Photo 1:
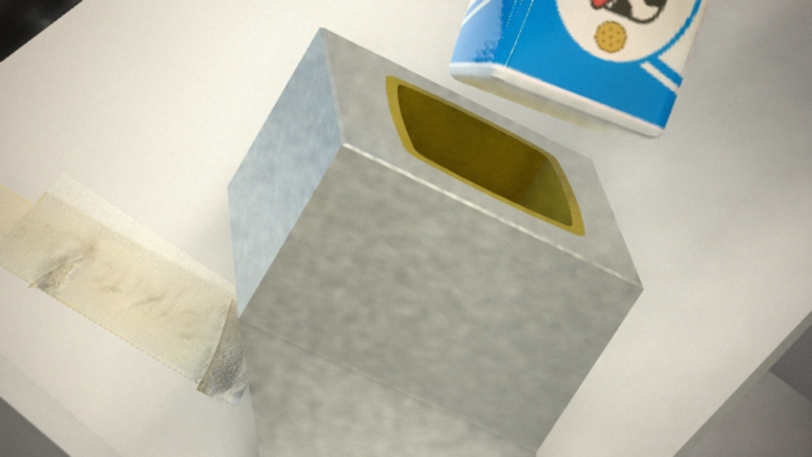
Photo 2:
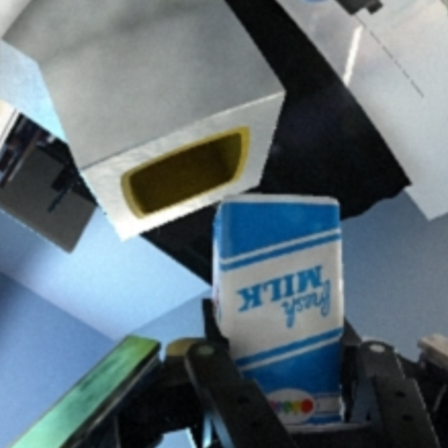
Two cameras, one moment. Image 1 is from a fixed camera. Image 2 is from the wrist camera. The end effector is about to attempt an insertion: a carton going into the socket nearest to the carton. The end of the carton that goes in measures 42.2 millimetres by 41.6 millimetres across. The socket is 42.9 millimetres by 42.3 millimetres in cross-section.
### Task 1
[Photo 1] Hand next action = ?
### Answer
Swing the carton's rear end 12 degrees to the right and 20 degrees nearer to the camera, pivoting on its leading end. Move the carton 7.1 mm to the left and 21.1 mm further from the camera. Then slide it straight in.

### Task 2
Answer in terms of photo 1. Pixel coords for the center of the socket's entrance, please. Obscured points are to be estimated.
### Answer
(483, 154)

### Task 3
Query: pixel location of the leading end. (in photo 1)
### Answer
(550, 108)

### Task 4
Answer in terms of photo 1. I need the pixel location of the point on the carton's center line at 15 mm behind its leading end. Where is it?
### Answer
(573, 42)

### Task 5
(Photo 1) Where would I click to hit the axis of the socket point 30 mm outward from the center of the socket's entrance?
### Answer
(552, 42)

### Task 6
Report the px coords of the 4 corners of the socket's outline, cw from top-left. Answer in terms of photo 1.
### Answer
(391, 77), (550, 155), (580, 234), (410, 152)

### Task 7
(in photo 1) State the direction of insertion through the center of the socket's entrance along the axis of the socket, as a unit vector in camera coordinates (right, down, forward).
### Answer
[-0.49, 0.80, 0.34]

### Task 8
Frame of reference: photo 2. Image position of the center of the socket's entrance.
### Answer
(187, 176)

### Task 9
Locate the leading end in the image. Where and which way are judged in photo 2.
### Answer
(270, 209)

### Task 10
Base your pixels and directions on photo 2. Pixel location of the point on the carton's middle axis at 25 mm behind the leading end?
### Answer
(272, 278)

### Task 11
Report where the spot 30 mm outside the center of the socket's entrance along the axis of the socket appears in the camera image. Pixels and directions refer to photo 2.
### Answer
(221, 249)

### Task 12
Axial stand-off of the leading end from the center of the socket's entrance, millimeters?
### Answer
22.8 mm

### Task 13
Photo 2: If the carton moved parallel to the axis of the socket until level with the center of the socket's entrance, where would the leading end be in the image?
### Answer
(243, 155)

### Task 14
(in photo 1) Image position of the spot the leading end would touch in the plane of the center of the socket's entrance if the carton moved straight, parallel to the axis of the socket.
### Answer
(495, 195)
